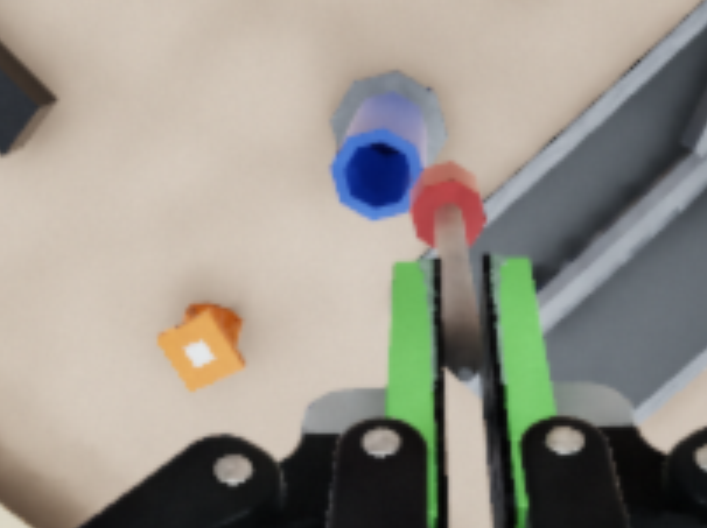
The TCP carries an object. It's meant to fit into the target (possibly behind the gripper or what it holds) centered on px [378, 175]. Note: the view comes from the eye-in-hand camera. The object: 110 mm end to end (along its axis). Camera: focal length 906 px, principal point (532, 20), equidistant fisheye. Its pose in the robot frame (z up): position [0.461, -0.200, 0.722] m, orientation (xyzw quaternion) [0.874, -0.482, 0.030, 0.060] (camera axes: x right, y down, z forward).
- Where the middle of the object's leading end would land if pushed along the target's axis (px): (443, 152)
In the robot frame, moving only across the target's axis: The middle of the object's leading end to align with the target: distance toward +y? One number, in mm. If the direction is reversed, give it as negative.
14.4
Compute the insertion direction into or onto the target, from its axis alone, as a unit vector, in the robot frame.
[0.00, 0.00, -1.00]
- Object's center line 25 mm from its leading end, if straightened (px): (448, 221)
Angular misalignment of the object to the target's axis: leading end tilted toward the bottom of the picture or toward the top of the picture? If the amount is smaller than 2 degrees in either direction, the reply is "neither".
neither
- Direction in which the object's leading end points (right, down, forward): [-0.12, -0.07, 0.99]
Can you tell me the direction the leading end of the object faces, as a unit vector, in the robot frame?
[-0.01, 0.00, -1.00]
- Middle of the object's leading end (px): (446, 195)
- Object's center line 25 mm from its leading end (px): (448, 221)
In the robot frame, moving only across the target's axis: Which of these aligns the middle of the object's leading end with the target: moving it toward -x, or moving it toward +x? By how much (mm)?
-x, 18.1 mm
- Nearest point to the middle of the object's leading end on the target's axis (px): (367, 222)
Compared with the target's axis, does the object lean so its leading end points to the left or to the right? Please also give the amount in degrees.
0 degrees
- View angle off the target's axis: 15 degrees
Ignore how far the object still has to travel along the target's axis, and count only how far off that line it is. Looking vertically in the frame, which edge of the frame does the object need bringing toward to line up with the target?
The bottom edge
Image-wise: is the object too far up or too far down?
Too far up
